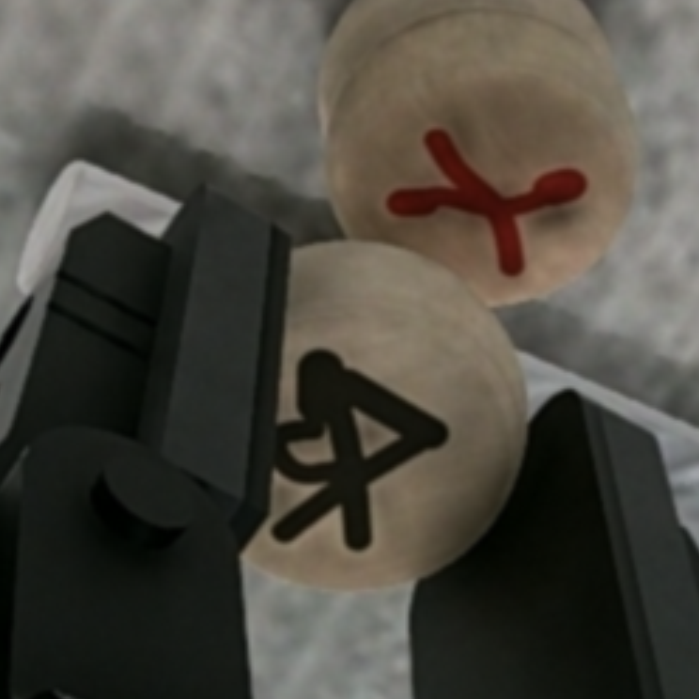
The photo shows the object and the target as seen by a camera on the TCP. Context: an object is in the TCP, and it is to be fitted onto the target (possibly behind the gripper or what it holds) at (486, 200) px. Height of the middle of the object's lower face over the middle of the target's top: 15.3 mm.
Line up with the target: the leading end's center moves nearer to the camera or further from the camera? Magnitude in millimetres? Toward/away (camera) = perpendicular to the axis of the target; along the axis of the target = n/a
4 mm nearer
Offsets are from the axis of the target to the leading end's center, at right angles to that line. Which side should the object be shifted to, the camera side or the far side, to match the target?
The camera side, 4 mm.
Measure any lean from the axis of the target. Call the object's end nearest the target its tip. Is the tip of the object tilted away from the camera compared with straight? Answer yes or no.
yes
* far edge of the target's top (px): x=491, y=315
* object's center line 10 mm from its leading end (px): x=349, y=450
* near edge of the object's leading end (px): x=336, y=232
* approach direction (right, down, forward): [-0.03, -0.57, 0.82]
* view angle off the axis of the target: 37°
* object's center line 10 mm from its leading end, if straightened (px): x=351, y=472
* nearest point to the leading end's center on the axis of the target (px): x=501, y=326
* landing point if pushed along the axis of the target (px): x=346, y=247
